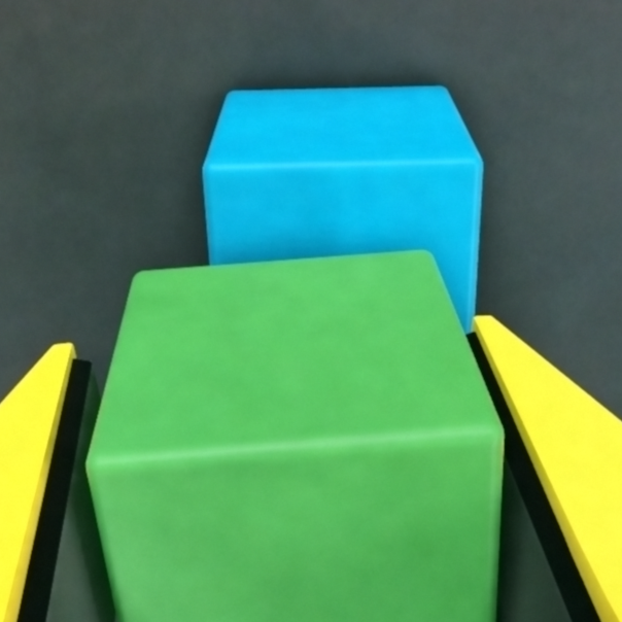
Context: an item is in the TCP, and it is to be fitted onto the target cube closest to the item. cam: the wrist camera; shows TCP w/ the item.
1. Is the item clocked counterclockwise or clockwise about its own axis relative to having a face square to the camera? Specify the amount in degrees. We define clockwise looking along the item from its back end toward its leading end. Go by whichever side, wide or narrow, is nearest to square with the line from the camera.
0°

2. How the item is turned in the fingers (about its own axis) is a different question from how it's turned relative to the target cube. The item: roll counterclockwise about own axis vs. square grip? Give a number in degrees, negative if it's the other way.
1

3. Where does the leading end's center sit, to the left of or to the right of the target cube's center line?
left

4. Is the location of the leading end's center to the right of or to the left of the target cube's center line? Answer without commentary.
left

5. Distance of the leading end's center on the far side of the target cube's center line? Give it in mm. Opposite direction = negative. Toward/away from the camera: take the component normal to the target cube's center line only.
7

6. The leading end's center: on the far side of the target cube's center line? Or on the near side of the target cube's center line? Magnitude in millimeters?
far side, 7 mm

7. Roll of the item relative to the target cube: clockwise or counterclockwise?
counterclockwise

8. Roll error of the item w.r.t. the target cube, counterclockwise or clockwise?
counterclockwise

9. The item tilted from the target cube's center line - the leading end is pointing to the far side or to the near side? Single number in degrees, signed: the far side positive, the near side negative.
-1

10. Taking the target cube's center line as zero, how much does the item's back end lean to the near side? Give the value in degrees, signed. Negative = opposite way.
-1

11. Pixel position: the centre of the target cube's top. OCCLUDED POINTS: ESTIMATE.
[343, 287]

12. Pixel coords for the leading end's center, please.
[292, 381]

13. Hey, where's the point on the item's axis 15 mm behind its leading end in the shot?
[298, 474]

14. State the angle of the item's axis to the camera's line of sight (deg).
34°

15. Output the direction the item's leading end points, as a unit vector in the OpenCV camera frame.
[-0.05, -0.43, 0.90]

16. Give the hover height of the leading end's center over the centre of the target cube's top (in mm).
9 mm

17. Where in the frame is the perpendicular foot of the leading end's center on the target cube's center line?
[346, 326]

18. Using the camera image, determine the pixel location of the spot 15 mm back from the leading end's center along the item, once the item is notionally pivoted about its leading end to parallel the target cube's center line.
[288, 473]

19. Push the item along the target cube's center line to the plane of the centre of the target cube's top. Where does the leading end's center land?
[294, 339]
